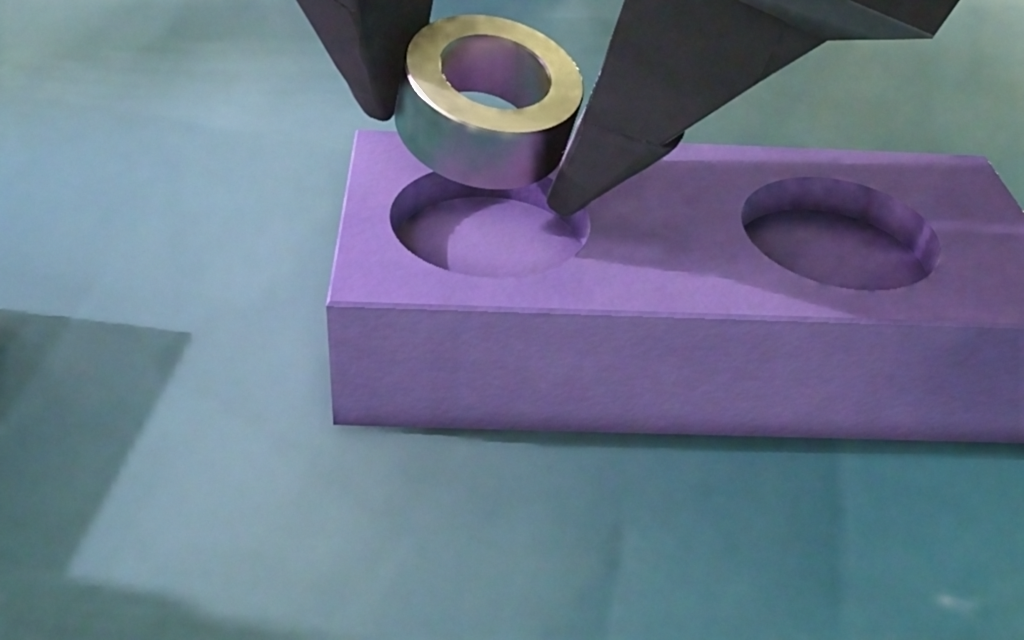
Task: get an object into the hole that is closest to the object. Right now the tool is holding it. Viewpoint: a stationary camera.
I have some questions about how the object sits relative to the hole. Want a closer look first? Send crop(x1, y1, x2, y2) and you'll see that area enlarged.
crop(260, 0, 710, 450)
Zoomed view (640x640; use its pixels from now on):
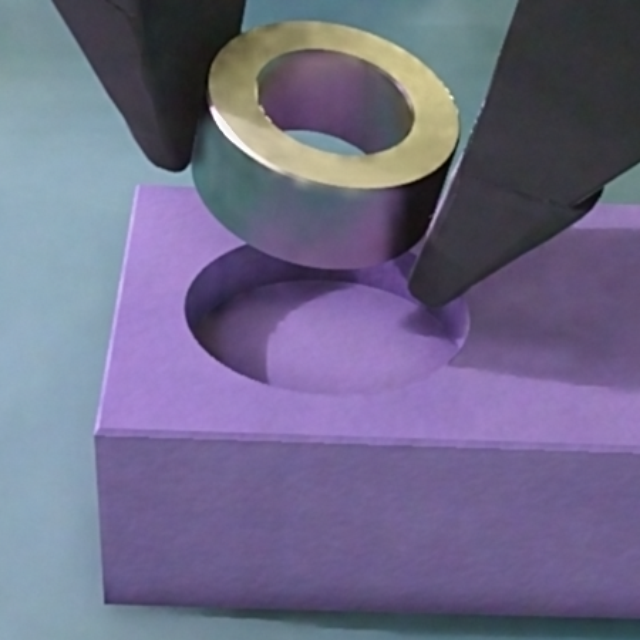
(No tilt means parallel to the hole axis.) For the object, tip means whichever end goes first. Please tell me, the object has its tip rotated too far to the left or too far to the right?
Too far to the left.
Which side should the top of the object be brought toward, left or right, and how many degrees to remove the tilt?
Left, 9°
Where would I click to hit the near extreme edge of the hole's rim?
(323,394)
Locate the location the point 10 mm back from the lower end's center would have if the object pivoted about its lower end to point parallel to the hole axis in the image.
(318,91)
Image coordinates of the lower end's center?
(314,182)
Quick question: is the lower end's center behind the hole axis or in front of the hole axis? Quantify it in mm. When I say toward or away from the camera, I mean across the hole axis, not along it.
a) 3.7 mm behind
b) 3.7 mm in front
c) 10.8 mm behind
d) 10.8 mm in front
a
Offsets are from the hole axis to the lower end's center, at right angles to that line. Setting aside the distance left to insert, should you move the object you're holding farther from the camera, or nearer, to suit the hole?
Nearer
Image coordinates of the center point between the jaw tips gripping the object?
(319,169)
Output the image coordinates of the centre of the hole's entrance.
(327,308)
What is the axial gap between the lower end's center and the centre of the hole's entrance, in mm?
12.6 mm
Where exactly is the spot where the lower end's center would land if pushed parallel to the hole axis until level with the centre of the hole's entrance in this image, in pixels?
(308,287)
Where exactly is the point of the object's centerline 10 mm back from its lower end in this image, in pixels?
(334,104)
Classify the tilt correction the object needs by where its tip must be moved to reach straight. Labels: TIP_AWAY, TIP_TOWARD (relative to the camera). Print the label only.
TIP_TOWARD
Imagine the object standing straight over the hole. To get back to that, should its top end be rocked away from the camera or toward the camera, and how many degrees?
Away from the camera, 11 degrees.
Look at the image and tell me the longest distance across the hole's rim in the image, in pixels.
285 px
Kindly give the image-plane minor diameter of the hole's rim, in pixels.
160 px
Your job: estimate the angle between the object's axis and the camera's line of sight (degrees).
50°
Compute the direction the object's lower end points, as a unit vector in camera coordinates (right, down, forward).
[-0.22, 0.62, 0.76]
